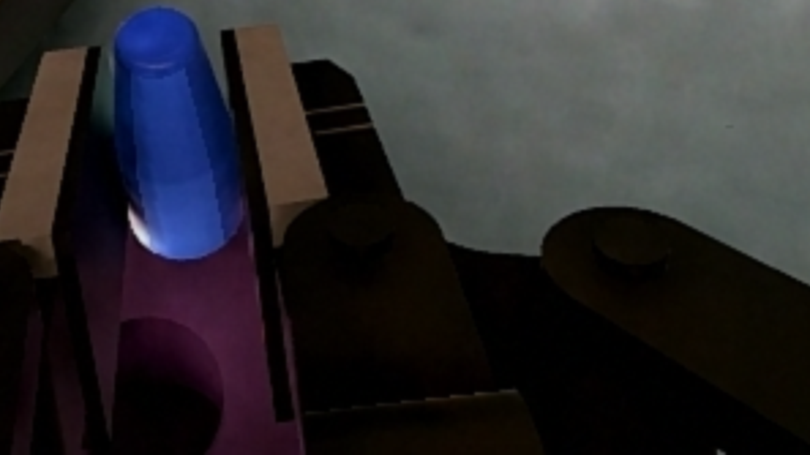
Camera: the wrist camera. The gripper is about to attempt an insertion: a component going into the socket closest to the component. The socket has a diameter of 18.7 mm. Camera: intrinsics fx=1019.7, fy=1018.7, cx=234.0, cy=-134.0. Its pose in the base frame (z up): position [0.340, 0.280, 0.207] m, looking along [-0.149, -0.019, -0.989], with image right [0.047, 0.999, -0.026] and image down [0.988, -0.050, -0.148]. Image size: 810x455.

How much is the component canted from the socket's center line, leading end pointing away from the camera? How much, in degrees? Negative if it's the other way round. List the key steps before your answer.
If it were straight, the component would be seen about 30° from end-on
It's seen about 31° from end-on
Its back end leans 31 - 30 = 1° away from the camera, so its leading end points toward the camera
Answer: -1
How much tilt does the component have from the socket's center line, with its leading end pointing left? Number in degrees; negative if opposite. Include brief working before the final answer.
Leading end at (187, 206)
30 mm back along its center line: (159, 56)
If it were straight, that would be at (158, 58)
The difference has a component of 1.0 px right
At about 9.57 px/mm, that's 1.0 / 9.57 = 0.1 mm
Its back end leans asin(0.1 / 30) = 0° that way
Answer: 0
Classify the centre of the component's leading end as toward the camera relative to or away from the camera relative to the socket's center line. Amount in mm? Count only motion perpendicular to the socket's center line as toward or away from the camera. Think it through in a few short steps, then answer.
Leading end at (187, 206), socket at (142, 398)
Gap along the axis ≈ 6.2 mm
Pushed straight in, it lands at (191, 231)
Its miss has a component of 144.5 px away from the camera
Scale that way ≈ 8.0 px/mm
Offset = 144.5 / 8.0 = 18.1 mm
Answer: Away, 18.1 mm
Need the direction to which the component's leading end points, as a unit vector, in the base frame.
[0.64, 0.02, -0.77]
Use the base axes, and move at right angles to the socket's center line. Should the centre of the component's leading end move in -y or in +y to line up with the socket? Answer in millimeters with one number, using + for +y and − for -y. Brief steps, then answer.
Move right ≈ -10.6 mm, along [-0.21, 0.96, -0.15]
Move away from the camera ≈ -18.1 mm, along [-0.74, -0.26, -0.62]
y: -10.6 × 0.96 + -18.1 × -0.26 = -5.5 mm
Answer: -5.5
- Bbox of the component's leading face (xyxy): [129, 155, 245, 261]
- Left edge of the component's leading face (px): (130, 223)
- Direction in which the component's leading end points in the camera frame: [0.07, 0.75, 0.66]
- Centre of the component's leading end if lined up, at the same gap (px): (134, 376)
